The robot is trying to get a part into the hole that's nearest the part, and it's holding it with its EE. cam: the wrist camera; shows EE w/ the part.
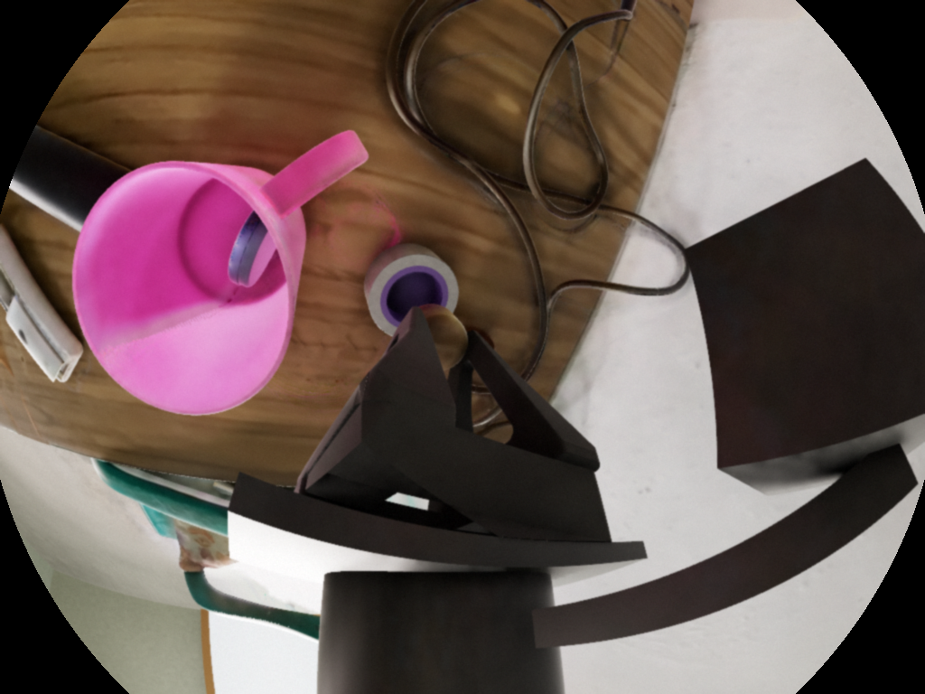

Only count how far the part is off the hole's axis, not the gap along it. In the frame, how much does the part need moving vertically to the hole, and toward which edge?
1.9 mm, toward the top edge
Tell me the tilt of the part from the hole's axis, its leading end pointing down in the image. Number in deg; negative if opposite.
12
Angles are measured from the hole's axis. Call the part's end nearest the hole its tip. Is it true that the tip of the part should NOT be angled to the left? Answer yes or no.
no
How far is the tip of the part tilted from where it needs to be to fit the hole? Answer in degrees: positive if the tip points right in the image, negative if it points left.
+3°
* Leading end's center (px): x=428, y=330
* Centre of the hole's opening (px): x=415, y=299
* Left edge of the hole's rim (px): x=386, y=303
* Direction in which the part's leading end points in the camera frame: [-0.30, -0.33, 0.90]
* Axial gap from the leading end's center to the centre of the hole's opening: 33.4 mm
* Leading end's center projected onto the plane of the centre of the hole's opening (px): x=412, y=302
